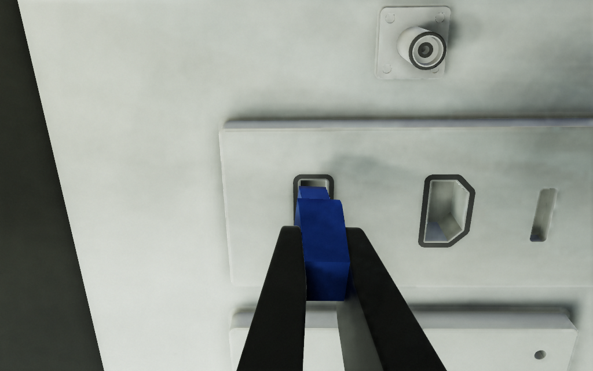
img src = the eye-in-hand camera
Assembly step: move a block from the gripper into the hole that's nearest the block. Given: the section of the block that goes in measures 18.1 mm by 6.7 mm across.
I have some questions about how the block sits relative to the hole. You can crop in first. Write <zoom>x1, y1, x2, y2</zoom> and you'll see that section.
<zoom>180, 120, 410, 350</zoom>
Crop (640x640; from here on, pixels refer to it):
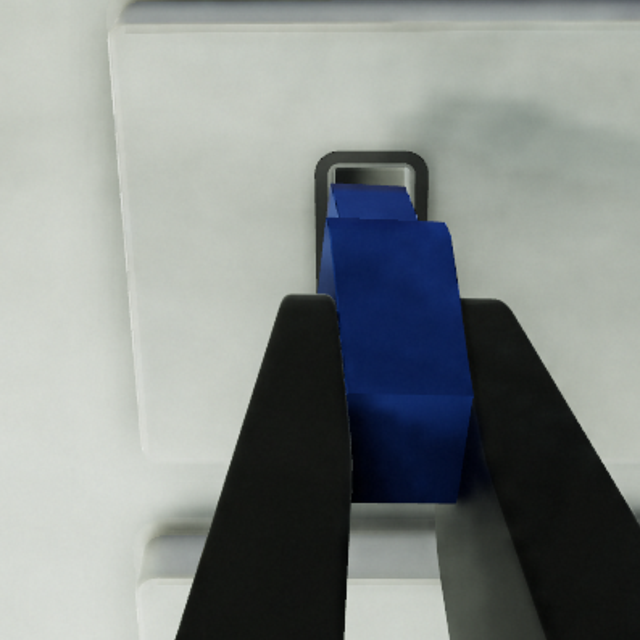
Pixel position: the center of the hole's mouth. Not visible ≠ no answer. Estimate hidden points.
(371, 257)
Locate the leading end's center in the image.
(357, 275)
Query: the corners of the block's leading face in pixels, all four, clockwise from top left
(330, 182), (406, 186), (382, 361), (310, 360)
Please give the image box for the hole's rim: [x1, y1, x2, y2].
[332, 167, 410, 341]
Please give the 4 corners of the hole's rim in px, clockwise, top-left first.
(332, 168), (410, 167), (407, 341), (334, 341)
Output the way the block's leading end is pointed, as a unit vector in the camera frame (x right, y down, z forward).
[-0.11, -0.42, 0.90]
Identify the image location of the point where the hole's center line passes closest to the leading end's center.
(373, 323)
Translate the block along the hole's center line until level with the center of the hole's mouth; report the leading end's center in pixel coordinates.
(356, 213)
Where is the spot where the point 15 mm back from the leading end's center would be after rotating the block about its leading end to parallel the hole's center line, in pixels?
(358, 363)
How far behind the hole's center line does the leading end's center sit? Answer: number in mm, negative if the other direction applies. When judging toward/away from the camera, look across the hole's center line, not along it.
-5
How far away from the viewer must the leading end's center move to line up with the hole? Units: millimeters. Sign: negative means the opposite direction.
5
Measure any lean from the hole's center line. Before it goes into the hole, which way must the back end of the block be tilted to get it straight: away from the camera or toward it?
The back end must be tilted 2° toward the camera.
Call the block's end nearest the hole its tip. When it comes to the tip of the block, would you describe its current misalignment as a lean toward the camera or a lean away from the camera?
Toward
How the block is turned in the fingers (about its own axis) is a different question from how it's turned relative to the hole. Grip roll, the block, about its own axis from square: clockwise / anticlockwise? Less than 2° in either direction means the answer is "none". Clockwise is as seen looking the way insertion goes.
none
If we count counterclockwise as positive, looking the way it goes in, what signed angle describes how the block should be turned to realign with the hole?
6°
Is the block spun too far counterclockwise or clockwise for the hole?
Clockwise
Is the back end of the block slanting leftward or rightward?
It slants rightward.
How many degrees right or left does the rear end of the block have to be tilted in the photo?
7° left.
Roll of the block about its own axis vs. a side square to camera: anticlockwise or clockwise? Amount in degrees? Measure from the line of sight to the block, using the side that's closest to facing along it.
19° clockwise
